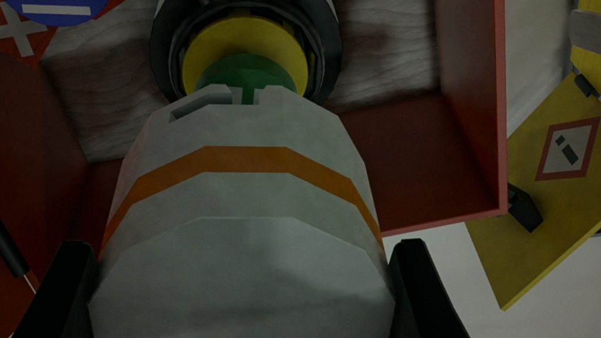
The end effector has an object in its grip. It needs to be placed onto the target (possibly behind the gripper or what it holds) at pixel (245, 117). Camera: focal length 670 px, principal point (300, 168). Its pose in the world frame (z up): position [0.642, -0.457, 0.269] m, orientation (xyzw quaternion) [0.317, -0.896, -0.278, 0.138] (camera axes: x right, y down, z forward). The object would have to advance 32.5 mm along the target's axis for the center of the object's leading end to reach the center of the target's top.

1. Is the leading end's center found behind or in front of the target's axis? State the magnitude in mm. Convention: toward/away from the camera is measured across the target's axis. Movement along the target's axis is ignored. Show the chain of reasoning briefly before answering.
Leading end at (245, 186), target at (245, 117)
Gap along the axis ≈ 32.5 mm
Pushed straight on, it lands at (244, 121)
Its miss has a component of 4.4 px away from the viewer
Scale that way ≈ 2.81 px/mm
Offset = 4.4 / 2.81 = 1.6 mm
=> behind, 1.6 mm
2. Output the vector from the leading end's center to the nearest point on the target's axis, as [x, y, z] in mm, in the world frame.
[0.6, -1.5, 0.0]
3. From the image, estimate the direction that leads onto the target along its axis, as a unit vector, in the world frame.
[0.00, 0.00, -1.00]
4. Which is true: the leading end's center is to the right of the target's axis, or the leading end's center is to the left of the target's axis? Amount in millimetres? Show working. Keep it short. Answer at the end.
Leading end at (245, 186), target at (245, 117)
Gap along the axis ≈ 32.5 mm
Pushed straight on, it lands at (244, 121)
Its miss has a component of 1.4 px to the left
Scale that way ≈ 3.3 px/mm
Offset = 1.4 / 3.3 = 0.4 mm
=> left, 0.4 mm
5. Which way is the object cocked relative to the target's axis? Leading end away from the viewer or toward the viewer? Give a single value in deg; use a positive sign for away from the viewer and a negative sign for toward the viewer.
-1
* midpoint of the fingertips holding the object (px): (244, 274)
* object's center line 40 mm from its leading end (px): (244, 300)
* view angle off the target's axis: 31°
